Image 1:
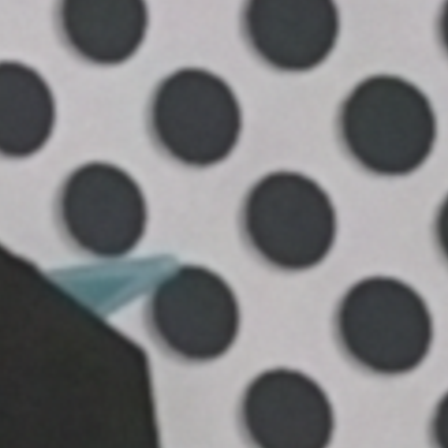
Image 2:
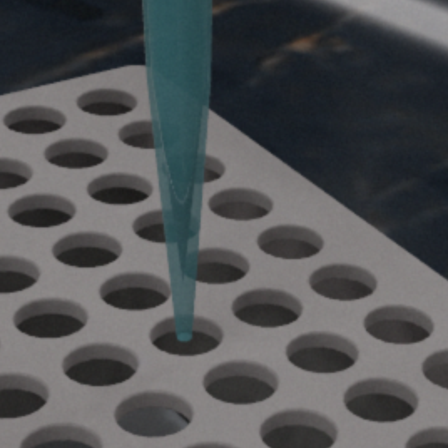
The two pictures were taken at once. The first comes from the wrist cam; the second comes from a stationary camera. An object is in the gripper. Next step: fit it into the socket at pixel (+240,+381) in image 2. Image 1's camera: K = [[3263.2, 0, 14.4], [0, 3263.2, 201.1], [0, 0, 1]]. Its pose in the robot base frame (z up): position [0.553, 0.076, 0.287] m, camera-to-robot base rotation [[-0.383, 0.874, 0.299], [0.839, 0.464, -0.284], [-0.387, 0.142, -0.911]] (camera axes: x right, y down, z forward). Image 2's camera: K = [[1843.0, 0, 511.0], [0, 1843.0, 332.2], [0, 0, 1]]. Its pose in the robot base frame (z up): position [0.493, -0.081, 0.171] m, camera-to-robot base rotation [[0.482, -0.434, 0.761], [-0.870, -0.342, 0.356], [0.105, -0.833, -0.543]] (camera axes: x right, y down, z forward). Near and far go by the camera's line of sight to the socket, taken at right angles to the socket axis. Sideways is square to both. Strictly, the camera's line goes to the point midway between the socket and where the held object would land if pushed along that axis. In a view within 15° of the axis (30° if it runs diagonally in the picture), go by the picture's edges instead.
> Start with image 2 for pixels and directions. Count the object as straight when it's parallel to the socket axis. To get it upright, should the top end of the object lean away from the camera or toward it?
away
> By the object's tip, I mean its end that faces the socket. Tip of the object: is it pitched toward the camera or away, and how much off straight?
Away, 2.3°
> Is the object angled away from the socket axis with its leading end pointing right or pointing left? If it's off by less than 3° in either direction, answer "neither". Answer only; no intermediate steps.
neither
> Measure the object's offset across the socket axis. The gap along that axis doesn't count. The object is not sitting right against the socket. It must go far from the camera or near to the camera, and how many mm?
Near to the camera, by 4.5 mm.
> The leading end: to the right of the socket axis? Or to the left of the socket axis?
Left
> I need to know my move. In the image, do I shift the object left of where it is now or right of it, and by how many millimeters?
Right of it, 6.0 mm
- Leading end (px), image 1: (170,264)
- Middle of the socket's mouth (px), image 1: (99,212)
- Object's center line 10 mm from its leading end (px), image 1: (124,280)
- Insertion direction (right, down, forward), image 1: [0.39, -0.14, 0.91]
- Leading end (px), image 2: (184,337)
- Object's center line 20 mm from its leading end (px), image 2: (181,175)
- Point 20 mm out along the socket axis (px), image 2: (245,217)
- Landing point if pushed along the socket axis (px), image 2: (184,356)
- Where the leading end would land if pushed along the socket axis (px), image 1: (182,259)
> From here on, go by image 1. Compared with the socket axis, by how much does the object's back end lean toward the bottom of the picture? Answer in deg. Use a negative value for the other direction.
-1.9
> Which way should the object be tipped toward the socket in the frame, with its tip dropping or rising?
rising
